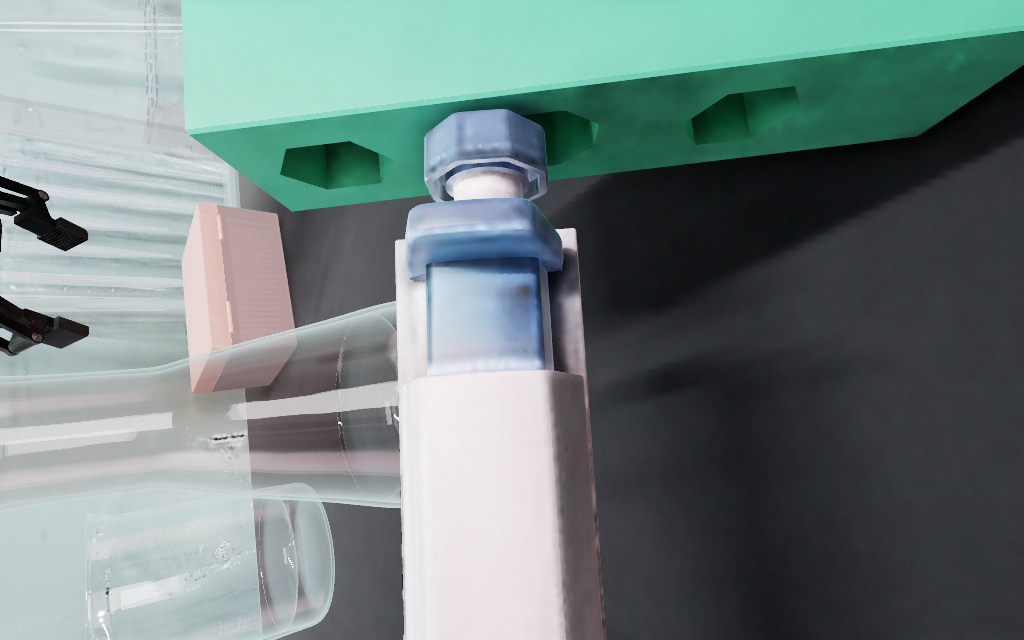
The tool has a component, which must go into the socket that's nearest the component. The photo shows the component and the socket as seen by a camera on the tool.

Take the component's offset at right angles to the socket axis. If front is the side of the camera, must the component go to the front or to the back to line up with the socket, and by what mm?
To the back, 6 mm.

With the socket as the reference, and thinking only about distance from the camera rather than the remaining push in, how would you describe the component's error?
Closer to the camera than the target
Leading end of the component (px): [485, 141]
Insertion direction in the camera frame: [-0.11, -0.99, 0.13]
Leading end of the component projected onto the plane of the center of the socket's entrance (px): [484, 132]

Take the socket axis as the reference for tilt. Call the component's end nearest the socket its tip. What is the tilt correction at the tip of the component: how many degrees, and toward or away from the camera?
4° toward the camera
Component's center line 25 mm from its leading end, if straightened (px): [503, 305]
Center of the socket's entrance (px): [537, 143]
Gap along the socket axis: 1 mm

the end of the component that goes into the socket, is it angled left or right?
right

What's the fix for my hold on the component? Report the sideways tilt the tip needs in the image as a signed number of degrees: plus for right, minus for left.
-3°
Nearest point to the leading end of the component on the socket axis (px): [538, 151]
